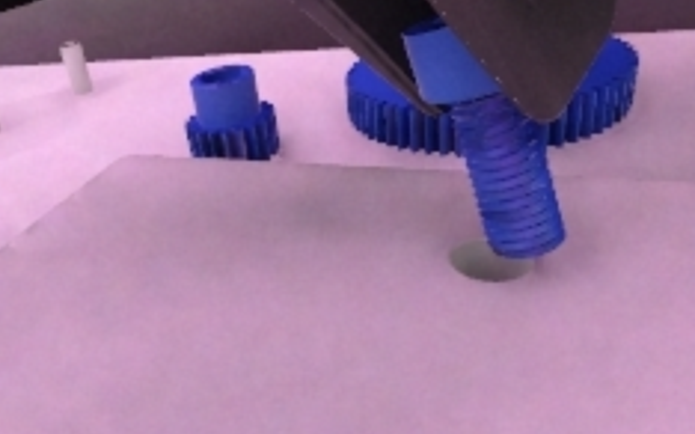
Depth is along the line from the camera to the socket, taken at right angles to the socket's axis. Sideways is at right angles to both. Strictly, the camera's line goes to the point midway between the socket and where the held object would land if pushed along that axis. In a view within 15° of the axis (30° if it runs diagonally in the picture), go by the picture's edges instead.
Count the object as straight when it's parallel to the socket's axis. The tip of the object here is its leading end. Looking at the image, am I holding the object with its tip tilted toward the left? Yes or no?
No

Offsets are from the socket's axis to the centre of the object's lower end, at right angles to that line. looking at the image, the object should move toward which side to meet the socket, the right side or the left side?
the left side

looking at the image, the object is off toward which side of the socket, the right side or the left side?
the right side

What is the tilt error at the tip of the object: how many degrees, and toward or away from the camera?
5° toward the camera
